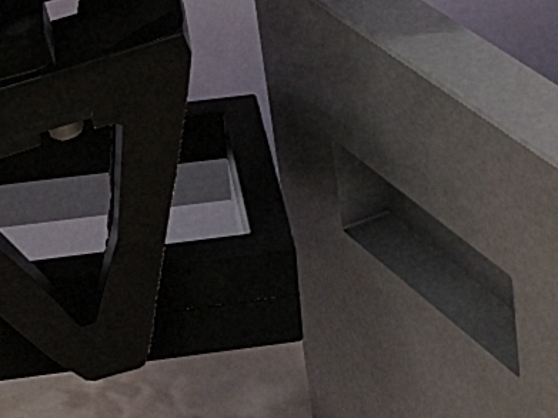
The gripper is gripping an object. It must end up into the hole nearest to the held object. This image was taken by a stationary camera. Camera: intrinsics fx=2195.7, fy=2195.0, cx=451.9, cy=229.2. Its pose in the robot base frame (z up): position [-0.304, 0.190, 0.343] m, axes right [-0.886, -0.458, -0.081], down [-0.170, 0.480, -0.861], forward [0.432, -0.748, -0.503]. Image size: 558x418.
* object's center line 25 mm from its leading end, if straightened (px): (169, 249)
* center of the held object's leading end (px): (278, 210)
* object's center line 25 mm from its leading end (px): (157, 225)
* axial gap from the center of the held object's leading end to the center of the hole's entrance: 14.9 mm
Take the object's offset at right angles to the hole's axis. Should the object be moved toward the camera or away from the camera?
toward the camera
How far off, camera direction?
28.0 mm too far from the camera.
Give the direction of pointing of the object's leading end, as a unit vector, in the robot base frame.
[-0.79, -0.62, -0.05]
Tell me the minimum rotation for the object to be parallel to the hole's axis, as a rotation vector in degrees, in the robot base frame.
[-2, 1, 20]
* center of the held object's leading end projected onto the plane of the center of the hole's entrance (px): (341, 188)
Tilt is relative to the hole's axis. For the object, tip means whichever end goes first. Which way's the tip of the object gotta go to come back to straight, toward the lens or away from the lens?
Away
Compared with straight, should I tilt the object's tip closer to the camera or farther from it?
Farther from the camera.
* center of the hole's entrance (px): (420, 252)
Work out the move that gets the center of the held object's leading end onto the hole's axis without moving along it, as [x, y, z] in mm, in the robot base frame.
[-28.2, 17.5, 0.1]
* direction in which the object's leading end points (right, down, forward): [0.98, -0.12, 0.14]
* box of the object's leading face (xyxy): [256, 92, 304, 342]
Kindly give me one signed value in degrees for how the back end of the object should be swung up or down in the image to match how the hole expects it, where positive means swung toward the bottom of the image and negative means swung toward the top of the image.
+12.8°
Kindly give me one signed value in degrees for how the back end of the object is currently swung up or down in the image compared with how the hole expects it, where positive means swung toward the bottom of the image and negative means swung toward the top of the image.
-12.8°
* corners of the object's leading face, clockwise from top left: (256, 92), (296, 246), (304, 342), (263, 179)
